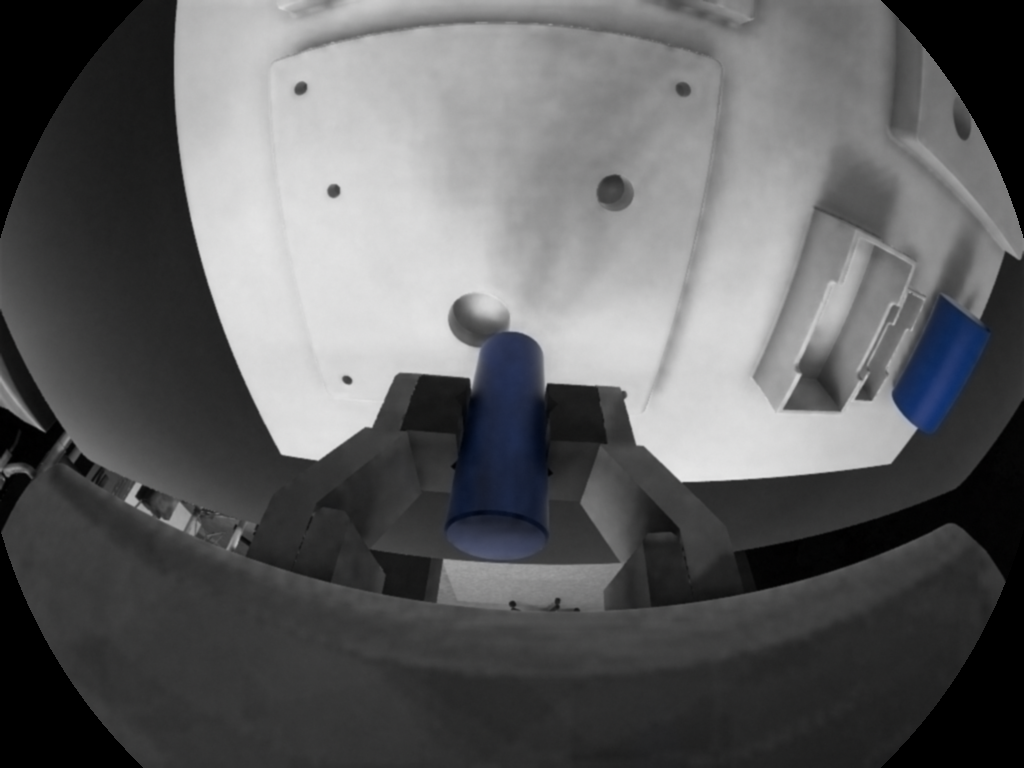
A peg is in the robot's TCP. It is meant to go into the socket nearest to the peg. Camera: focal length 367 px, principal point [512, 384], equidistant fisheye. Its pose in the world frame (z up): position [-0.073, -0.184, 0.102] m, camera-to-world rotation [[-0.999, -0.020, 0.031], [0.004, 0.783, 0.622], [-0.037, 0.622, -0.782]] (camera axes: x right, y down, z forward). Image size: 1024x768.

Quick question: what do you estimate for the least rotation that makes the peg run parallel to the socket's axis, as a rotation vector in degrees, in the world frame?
[0, -1, 0]
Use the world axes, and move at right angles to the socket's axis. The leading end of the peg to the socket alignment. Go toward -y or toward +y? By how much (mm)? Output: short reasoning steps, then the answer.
Move to the right ≈ -9.7 mm, along [-0.99, 0.15, 0.00]
Move further from the camera ≈ -2.1 mm, along [0.15, 0.99, 0.00]
y: -9.7 × 0.15 + -2.1 × 0.99 = -3.5 mm
Answer: 3.5 mm -y
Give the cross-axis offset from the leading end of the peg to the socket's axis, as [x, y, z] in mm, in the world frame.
[9.2, -3.6, 0.0]
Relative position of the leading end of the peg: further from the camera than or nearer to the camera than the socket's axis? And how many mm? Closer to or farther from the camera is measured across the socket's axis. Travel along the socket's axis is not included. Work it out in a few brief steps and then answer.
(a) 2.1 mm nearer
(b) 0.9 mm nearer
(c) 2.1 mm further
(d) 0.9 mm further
Leading end at [511, 358], socket at [479, 321]
Gap along the axis ≈ 12.8 mm
Pushed straight in, it lands at [513, 332]
Its miss has a component of 6.7 px further from the camera
Scale that way ≈ 3.13 px/mm
Offset = 6.7 / 3.13 = 2.1 mm
Answer: c
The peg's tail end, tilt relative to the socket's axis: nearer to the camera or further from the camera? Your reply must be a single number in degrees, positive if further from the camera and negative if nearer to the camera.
0
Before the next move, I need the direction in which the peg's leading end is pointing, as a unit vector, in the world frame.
[-0.01, 0.00, -1.00]
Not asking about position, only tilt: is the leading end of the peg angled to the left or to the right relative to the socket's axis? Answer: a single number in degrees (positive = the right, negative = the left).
+1
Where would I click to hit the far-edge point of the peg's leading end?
[506, 383]
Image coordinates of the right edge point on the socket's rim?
[510, 325]
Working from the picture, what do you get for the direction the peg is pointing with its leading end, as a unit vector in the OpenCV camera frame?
[0.05, -0.62, 0.78]
